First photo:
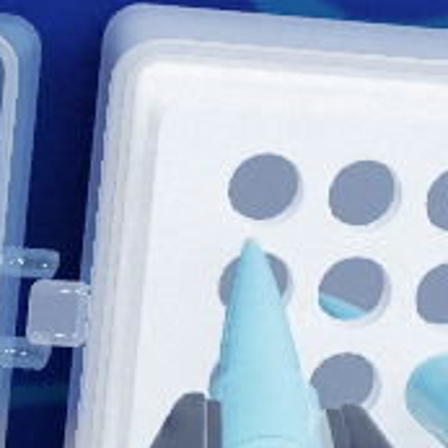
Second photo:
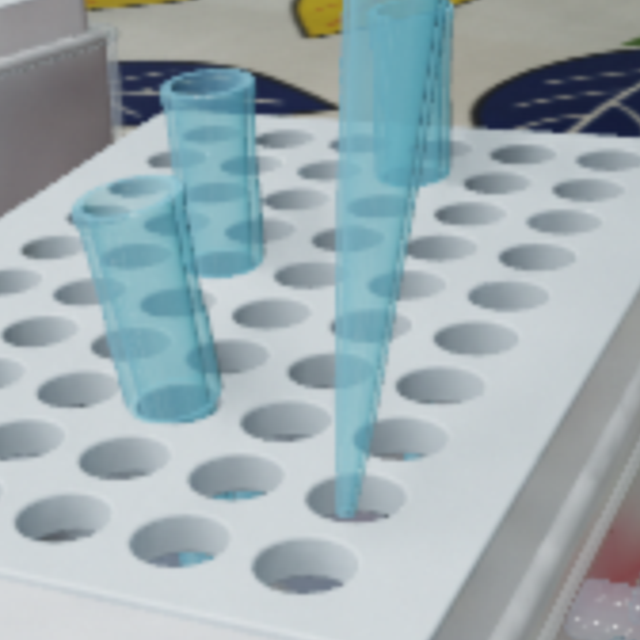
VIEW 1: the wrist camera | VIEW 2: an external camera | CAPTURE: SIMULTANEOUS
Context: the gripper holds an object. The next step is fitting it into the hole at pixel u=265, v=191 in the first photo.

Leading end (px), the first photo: (251, 244)
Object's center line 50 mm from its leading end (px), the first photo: (261, 405)
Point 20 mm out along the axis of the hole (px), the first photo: (292, 235)
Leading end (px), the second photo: (346, 513)
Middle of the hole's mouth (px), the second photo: (306, 563)
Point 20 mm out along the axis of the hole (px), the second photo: (295, 316)
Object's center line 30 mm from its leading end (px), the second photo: (383, 125)
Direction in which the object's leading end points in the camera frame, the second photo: [-0.01, 0.83, 0.56]
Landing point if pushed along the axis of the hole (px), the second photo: (346, 530)
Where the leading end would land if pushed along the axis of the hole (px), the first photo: (249, 240)
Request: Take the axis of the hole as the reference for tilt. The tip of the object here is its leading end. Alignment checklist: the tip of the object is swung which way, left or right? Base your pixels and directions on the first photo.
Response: right
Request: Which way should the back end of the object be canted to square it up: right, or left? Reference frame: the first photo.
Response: It should be canted right.
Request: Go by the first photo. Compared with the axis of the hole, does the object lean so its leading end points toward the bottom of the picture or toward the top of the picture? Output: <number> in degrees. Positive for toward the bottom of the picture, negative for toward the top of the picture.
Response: -1
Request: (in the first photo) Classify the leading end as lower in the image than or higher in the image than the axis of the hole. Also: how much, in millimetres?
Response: Lower, 5.2 mm
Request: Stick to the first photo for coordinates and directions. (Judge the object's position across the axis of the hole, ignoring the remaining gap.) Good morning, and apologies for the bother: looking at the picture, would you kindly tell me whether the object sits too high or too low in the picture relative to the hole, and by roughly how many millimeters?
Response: Too low, by 5.2 mm
